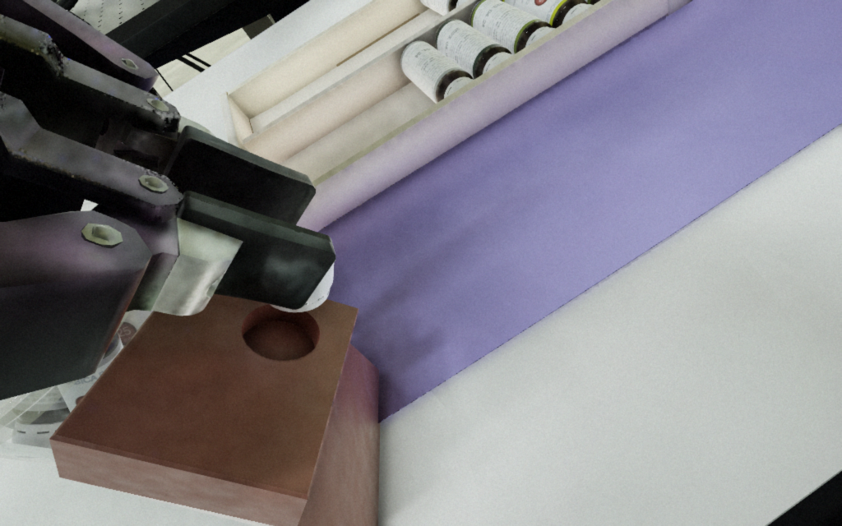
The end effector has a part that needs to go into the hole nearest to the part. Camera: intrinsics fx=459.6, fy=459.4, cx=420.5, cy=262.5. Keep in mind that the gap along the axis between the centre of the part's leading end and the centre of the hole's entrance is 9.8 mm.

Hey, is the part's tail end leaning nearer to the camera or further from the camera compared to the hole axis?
Nearer

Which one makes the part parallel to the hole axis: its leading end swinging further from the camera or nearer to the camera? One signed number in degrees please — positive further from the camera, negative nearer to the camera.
-3

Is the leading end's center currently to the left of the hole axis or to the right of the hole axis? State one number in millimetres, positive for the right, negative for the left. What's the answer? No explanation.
1

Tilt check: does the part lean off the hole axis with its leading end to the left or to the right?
Right

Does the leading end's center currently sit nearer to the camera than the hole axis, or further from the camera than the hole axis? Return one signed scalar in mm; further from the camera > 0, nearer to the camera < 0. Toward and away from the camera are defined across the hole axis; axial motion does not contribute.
9

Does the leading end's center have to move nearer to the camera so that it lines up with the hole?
Yes
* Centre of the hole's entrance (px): (281, 330)
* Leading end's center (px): (295, 288)
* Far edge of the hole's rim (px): (287, 304)
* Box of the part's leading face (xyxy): [260, 265, 329, 313]
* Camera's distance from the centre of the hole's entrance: 14.8 cm
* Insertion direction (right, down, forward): [-0.32, 0.76, 0.57]
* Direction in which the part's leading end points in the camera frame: [-0.20, 0.75, 0.63]
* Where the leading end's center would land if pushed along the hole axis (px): (290, 310)
